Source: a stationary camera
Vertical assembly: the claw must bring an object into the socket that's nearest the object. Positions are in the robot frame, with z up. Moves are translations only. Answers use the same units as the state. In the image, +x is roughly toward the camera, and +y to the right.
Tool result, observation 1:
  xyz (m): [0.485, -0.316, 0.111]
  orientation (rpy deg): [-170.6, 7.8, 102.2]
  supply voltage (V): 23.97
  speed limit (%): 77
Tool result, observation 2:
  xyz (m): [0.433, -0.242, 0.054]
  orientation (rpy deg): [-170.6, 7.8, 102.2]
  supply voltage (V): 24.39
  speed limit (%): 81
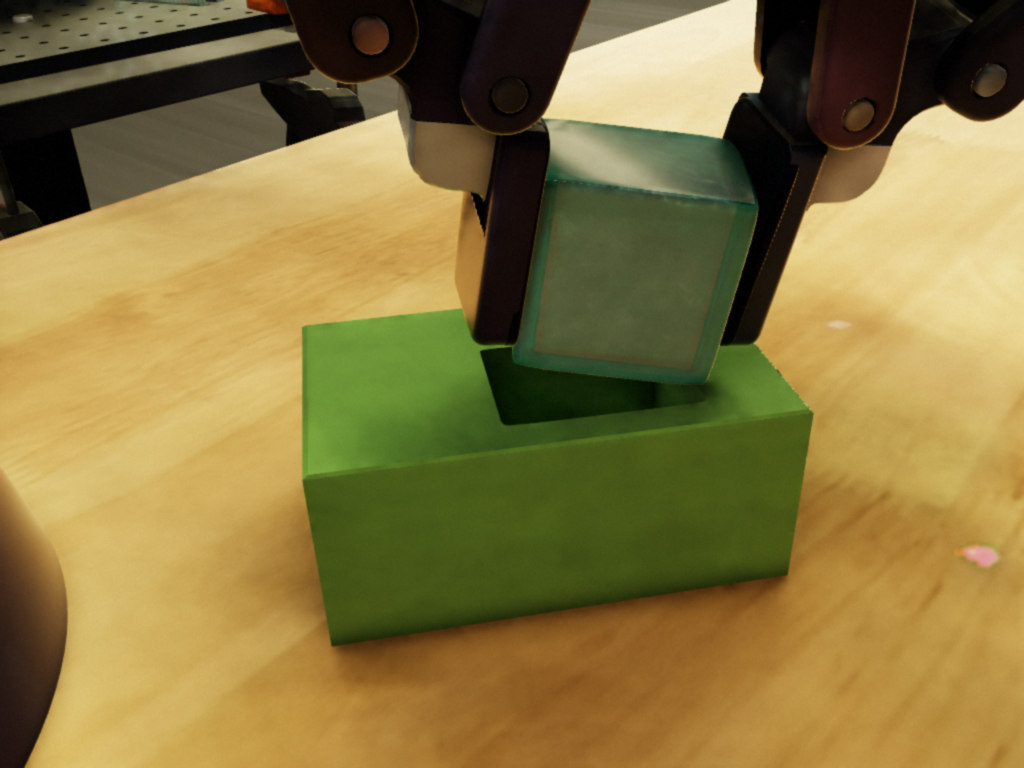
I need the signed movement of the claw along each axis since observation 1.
[-0.052, 0.074, -0.057]
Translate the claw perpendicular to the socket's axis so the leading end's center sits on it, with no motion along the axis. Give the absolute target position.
[0.435, -0.245, 0.054]
